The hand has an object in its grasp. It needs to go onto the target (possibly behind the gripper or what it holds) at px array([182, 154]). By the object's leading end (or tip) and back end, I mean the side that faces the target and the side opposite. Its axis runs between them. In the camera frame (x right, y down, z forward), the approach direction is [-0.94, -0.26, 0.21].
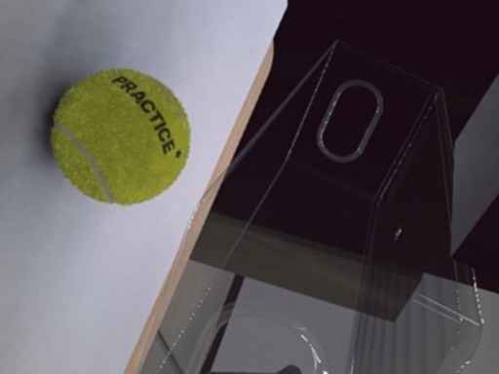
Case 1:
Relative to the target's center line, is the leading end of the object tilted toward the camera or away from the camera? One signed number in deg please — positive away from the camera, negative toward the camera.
-6
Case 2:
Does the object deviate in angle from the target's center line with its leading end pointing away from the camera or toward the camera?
toward
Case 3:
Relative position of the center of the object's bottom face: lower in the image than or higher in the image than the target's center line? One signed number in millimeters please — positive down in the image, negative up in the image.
-1.5
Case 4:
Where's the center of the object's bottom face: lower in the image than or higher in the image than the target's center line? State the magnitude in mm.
higher, 1.5 mm
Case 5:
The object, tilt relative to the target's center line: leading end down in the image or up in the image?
up
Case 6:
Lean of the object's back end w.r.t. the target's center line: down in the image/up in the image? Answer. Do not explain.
down
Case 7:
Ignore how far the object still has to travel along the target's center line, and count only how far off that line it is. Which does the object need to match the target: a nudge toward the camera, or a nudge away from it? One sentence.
It needs a nudge toward the camera.
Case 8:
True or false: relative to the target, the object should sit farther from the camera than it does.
False
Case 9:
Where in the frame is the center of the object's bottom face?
[263, 172]
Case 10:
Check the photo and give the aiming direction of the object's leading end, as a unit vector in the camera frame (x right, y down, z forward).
[-0.90, -0.42, 0.10]
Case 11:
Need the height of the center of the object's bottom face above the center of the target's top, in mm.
37.9 mm
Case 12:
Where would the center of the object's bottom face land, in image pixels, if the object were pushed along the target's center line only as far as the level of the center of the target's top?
[191, 153]
